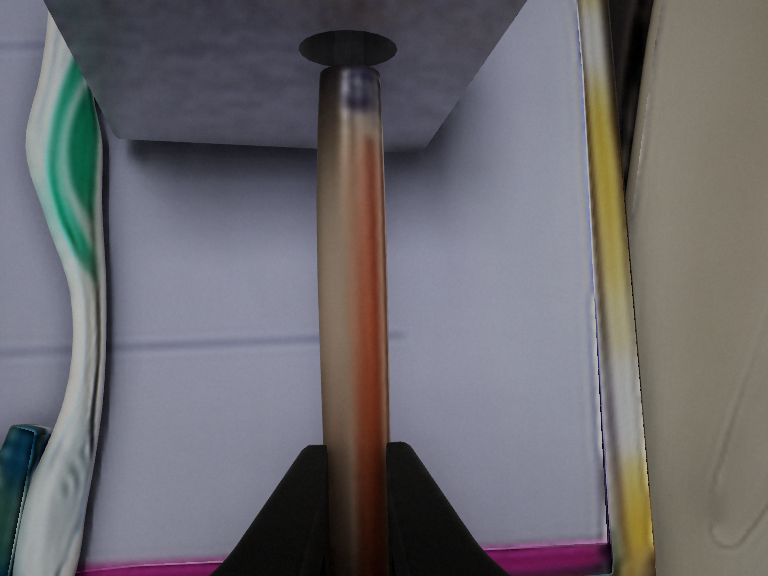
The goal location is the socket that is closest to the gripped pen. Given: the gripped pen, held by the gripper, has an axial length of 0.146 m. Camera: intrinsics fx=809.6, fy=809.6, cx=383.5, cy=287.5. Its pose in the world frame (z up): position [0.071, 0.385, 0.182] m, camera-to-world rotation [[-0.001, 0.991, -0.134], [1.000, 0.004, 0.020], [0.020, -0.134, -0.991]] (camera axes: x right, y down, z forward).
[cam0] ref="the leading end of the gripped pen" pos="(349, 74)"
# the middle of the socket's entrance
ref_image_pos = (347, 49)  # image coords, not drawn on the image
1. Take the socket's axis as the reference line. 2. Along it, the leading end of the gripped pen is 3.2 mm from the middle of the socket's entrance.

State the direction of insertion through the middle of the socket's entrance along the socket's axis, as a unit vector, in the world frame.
[-1.00, 0.00, 0.00]
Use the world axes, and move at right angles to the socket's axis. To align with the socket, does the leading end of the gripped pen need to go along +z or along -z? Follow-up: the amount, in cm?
+z, 0.19 cm
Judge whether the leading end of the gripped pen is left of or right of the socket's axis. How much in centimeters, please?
Right, 0.03 cm
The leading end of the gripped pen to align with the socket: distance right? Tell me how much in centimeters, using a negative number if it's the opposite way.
-0.03
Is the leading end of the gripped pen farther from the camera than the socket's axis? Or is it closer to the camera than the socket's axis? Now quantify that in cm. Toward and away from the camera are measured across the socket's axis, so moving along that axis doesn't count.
Farther, 0.19 cm
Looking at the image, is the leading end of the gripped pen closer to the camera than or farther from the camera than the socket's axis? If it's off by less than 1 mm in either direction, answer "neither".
Farther
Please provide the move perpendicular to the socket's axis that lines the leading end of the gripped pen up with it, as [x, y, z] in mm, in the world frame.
[0.0, -0.3, 1.9]
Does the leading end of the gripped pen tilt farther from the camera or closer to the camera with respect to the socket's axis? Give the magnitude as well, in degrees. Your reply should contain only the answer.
Farther, 1 degree
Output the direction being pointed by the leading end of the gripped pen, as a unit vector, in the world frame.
[-1.00, -0.03, -0.02]
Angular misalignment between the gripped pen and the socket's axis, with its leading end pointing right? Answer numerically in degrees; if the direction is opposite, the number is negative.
-1
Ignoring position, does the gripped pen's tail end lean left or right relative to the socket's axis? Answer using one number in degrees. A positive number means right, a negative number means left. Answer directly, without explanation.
1
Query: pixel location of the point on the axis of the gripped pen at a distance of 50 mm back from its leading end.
(356, 402)
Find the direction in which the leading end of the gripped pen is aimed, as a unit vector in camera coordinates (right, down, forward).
[-0.02, -0.99, 0.15]
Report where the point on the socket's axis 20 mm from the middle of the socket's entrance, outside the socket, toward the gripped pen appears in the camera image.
(347, 177)
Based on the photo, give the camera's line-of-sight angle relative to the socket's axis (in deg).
66 degrees
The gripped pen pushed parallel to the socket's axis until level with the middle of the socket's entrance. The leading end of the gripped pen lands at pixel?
(349, 55)
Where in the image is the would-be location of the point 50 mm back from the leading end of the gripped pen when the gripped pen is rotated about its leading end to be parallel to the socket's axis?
(347, 402)
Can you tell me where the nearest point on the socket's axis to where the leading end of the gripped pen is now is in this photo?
(347, 70)
